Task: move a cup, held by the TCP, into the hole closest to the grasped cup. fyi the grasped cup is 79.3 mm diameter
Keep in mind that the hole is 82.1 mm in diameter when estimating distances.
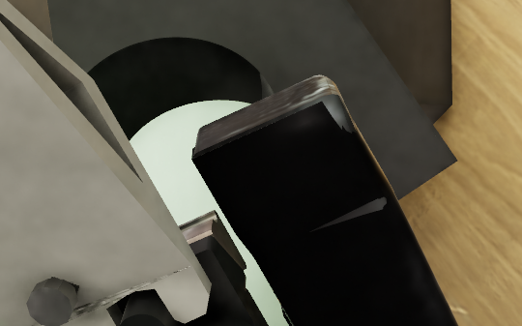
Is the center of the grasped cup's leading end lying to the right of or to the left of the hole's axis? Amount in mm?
Right, 11.5 mm

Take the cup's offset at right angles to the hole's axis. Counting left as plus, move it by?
11.5 mm

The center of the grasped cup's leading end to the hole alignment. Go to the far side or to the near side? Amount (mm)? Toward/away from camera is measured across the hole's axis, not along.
Near side, 21.9 mm

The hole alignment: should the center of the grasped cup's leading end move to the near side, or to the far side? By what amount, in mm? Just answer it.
Near side, 21.9 mm

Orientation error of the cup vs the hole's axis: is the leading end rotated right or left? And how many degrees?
Right, 8 deg

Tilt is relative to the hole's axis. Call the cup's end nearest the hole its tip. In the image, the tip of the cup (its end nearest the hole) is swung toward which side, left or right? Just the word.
right

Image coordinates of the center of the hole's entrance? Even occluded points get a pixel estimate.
(171, 143)

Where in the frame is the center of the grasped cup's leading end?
(219, 194)

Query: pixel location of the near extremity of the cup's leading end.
(194, 101)

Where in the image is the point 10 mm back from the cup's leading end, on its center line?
(220, 210)

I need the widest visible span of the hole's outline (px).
224 px

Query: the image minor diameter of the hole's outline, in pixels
193 px

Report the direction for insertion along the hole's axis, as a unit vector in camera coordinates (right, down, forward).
[-0.12, -0.50, 0.86]

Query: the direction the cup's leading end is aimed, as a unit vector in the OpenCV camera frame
[0.02, -0.51, 0.86]

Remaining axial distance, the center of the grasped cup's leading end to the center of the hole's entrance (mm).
8.2 mm

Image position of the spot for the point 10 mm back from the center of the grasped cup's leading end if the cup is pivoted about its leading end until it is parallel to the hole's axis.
(224, 210)

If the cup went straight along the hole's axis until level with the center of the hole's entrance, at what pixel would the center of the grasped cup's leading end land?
(215, 182)
